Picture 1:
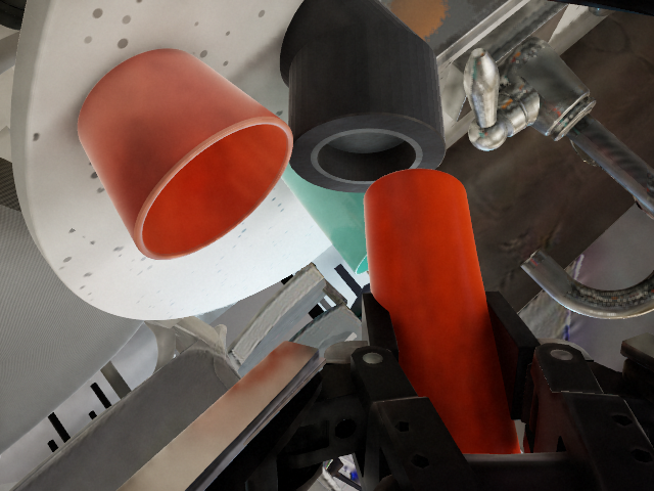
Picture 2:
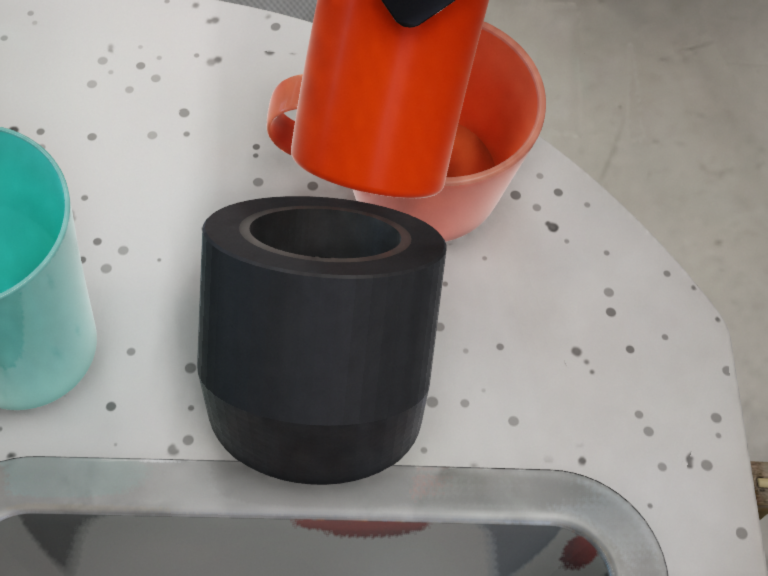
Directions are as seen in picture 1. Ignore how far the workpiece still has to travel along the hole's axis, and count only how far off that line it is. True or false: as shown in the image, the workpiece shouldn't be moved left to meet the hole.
False

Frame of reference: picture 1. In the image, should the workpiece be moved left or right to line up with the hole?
Left

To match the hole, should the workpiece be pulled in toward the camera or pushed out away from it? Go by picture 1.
Pushed out

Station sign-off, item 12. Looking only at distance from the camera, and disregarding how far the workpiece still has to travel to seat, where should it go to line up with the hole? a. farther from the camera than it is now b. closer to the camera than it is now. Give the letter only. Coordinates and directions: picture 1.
a

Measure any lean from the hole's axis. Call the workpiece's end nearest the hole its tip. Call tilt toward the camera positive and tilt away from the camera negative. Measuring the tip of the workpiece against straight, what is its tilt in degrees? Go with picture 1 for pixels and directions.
-8°

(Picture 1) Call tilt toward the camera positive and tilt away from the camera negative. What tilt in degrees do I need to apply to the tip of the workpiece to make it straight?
+8°

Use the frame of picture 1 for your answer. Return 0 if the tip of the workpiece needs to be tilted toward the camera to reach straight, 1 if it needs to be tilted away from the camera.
0
